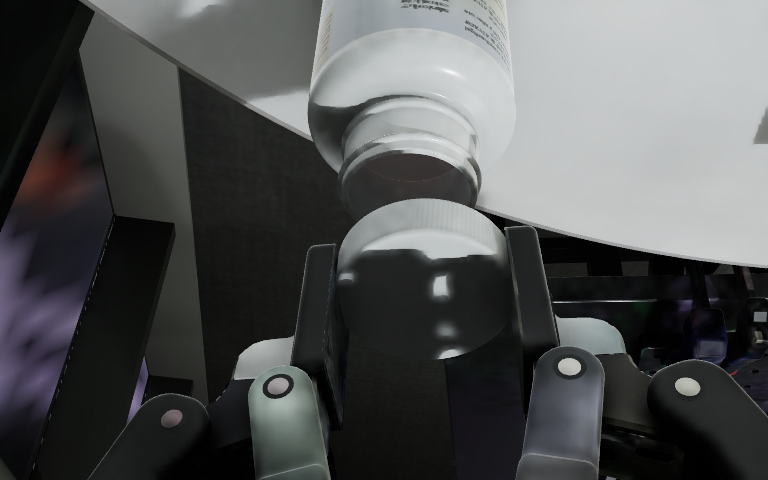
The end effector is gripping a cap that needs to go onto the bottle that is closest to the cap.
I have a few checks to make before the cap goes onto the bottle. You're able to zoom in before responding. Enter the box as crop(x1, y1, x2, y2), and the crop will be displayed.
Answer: crop(260, 0, 610, 350)
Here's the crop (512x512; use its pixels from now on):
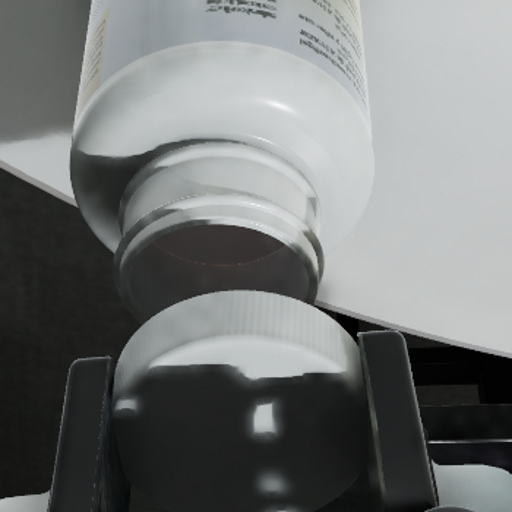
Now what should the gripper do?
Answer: Tilt the cap's tail end 12° to the far side, pivoting on its leading end. Shift the cap 4 mm left and 3 mm to the far side. Then guide it straight on.
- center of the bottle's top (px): (218, 288)
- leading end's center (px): (240, 391)
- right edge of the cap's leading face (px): (369, 393)
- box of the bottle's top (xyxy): [120, 218, 319, 350]
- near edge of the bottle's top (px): (218, 217)
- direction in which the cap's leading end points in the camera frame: [0.04, -0.64, 0.76]
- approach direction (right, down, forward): [0.04, -0.79, 0.62]
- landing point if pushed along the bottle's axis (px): (241, 276)
